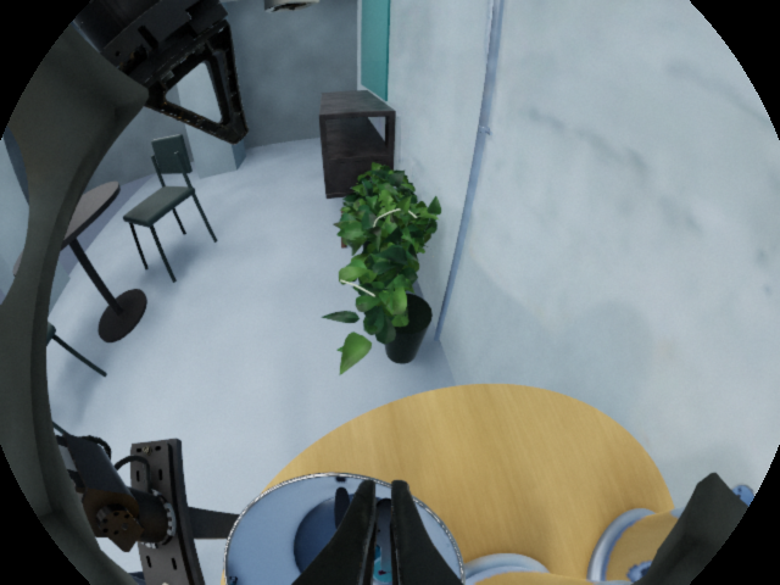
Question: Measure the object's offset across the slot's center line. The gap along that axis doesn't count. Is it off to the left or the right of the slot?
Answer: right
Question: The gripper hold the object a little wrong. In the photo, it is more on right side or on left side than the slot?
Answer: Right side
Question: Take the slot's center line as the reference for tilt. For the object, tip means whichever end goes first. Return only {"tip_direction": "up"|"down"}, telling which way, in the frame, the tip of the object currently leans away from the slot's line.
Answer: {"tip_direction": "down"}
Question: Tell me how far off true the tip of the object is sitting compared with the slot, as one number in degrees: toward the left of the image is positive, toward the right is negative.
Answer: -5°
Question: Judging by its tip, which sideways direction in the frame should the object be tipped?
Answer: Left
